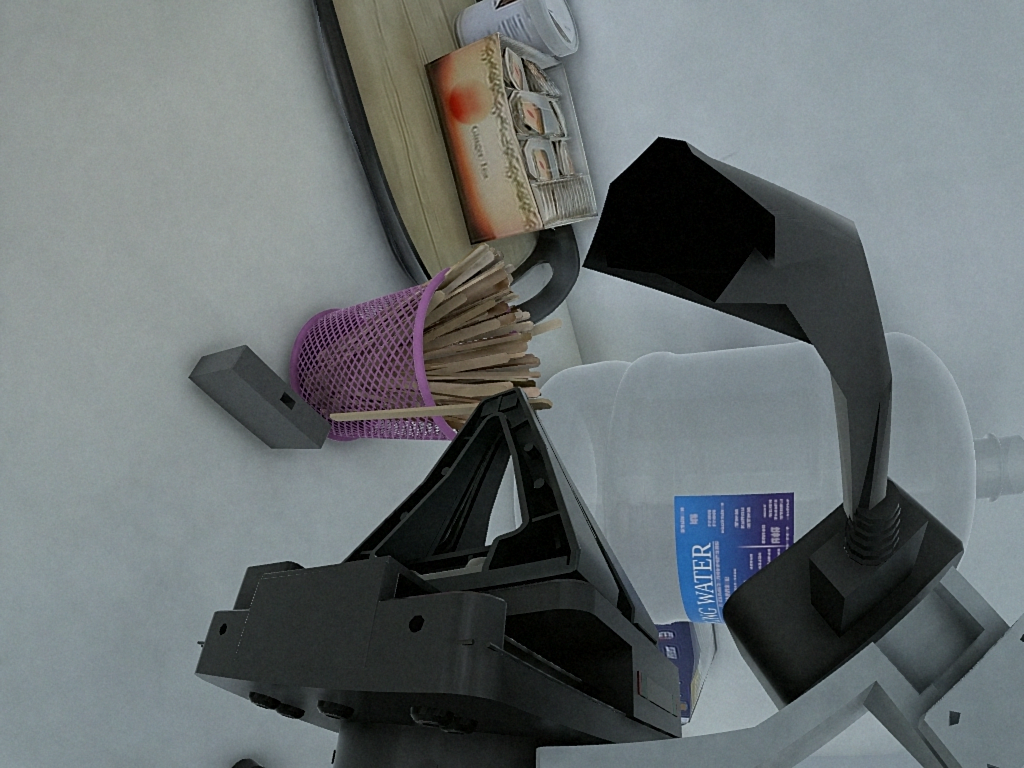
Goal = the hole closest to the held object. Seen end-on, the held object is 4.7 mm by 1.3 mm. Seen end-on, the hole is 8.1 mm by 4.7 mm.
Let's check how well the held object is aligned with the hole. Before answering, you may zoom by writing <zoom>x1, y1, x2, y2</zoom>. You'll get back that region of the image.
<zoom>250, 350, 400, 500</zoom>
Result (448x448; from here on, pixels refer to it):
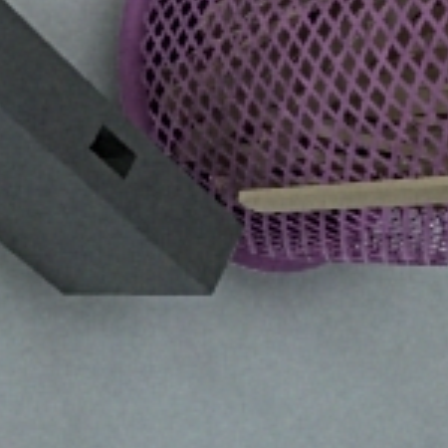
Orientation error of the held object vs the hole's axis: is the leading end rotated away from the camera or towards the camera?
away
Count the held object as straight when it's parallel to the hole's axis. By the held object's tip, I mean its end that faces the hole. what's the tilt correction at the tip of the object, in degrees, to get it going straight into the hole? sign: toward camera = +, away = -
+6°
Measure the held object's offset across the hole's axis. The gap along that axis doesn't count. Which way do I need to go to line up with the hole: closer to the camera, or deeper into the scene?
Closer to the camera.
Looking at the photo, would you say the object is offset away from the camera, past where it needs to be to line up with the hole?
Yes
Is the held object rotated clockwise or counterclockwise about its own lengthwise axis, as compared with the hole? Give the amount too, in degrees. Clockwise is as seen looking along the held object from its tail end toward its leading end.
Hard to tell from this view: somewhere between 4 degrees counterclockwise and 33 degrees counterclockwise. I'd look again from closer, or from another side.
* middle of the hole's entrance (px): (113, 152)
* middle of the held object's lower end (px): (245, 202)
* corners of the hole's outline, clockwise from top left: (102, 123), (137, 155), (124, 180), (89, 148)
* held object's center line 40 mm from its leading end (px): (426, 191)
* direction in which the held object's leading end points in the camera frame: [-0.81, 0.08, 0.58]
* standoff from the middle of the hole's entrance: 23.5 mm
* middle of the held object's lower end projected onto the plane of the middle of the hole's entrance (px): (148, 208)
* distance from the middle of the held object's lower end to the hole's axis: 10.7 mm
